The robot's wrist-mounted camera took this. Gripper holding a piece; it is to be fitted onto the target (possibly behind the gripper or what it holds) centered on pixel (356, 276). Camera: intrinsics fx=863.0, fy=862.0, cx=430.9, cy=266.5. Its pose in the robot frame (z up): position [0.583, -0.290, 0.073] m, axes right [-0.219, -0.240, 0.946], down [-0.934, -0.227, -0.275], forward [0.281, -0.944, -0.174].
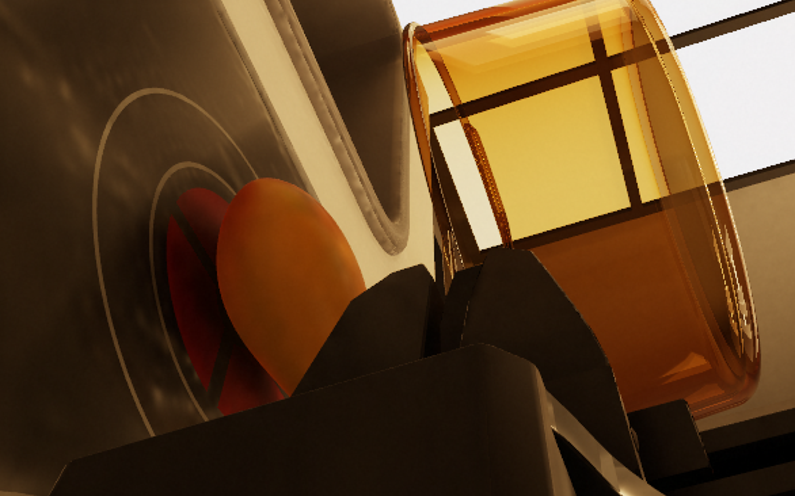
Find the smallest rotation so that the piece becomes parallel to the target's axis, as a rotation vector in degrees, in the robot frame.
[1, -1, 0]
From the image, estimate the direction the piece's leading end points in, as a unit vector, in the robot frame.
[-0.01, -0.01, -1.00]
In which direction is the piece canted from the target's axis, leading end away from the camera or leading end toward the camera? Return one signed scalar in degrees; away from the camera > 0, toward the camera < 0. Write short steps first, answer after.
If it were straight, the piece would be seen about 84° from end-on
It's seen about 83° from end-on
Its back end leans 84 - 83 = 1° toward the camera, so its leading end points away from the camera
Answer: 1
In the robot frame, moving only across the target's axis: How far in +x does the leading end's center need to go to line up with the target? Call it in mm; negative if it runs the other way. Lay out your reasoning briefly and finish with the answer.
Move down in the image ≈ -1.8 mm, along [-0.96, -0.29, 0.00]
Move away from the camera ≈ 1.6 mm, along [0.29, -0.96, 0.00]
x: -1.8 × -0.96 + 1.6 × 0.29 = 2.2 mm
Answer: 2.2
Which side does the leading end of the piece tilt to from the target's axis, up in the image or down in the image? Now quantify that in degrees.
down, 1°
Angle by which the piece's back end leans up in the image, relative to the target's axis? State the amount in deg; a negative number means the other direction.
1
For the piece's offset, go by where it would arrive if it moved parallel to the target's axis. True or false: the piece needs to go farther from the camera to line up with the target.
True
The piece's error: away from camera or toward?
Toward the camera.
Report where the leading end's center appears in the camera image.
[482, 249]
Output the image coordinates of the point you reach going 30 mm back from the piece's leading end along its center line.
[642, 200]
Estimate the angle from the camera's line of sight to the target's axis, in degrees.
75°
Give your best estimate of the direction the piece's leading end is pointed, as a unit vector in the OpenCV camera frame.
[-0.94, 0.29, 0.18]
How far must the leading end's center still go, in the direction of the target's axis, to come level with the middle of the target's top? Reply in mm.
24.9 mm
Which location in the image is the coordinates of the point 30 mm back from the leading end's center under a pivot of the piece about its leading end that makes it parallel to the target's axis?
[643, 202]
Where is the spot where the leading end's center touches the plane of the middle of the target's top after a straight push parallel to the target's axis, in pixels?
[357, 285]
